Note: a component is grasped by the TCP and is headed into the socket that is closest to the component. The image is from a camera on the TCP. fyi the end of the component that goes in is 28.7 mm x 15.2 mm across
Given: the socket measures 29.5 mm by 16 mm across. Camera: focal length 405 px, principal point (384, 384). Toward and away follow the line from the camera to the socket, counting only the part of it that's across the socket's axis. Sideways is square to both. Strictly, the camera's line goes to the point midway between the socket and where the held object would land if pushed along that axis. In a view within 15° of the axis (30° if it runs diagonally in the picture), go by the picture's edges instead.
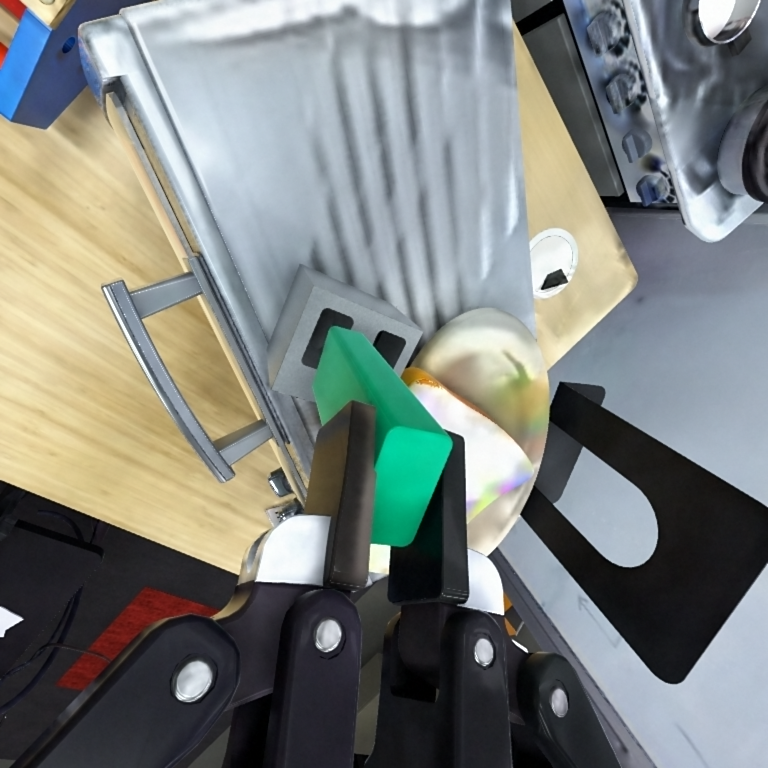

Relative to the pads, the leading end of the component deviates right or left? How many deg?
Right, 1°

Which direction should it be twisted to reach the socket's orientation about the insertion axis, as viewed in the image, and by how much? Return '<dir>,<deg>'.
clockwise,6

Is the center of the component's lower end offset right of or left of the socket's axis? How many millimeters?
Right, 0.2 mm

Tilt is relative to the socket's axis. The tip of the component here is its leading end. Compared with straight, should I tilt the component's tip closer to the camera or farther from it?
Closer to the camera.

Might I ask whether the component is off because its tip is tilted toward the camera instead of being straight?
No

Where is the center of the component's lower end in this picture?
(338, 362)

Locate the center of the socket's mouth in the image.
(327, 341)

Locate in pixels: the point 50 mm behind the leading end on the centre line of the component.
(363, 412)

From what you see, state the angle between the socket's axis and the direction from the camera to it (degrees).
21°

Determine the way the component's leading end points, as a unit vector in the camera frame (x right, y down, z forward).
[-0.25, -0.35, 0.90]

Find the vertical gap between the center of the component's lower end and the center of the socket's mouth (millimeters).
26.1 mm

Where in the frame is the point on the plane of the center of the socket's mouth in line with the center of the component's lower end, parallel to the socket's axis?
(327, 341)
